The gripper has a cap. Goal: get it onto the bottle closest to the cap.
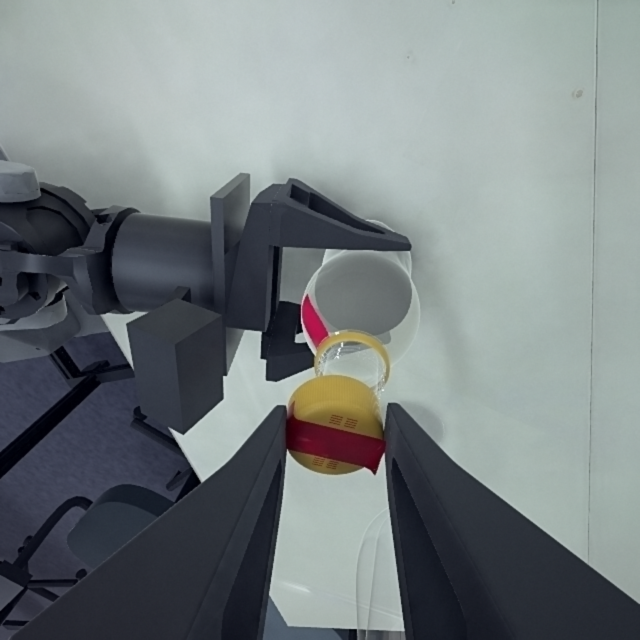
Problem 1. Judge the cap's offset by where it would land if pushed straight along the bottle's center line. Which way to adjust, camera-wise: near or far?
Far.

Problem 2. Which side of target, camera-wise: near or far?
Near.

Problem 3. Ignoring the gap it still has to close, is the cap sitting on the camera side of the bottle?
Yes

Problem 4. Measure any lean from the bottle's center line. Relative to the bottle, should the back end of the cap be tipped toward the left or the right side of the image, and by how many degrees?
Toward the left side, 8 degrees

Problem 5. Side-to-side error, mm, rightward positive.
-4 mm
